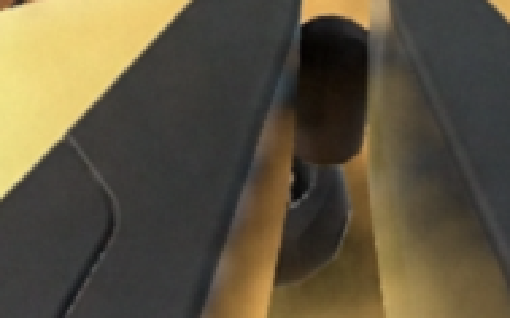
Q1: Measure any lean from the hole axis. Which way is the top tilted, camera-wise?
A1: Away from the camera.

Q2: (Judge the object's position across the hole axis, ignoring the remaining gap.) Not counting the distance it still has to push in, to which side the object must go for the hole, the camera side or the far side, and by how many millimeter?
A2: To the far side, 2 mm.

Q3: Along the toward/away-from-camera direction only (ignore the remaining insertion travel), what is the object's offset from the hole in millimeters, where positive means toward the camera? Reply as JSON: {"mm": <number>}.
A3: {"mm": 2}

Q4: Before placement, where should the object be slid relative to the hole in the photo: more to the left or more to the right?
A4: It should be slid more to the left.

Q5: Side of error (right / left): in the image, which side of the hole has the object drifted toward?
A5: Right

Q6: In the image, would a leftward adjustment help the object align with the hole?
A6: Yes
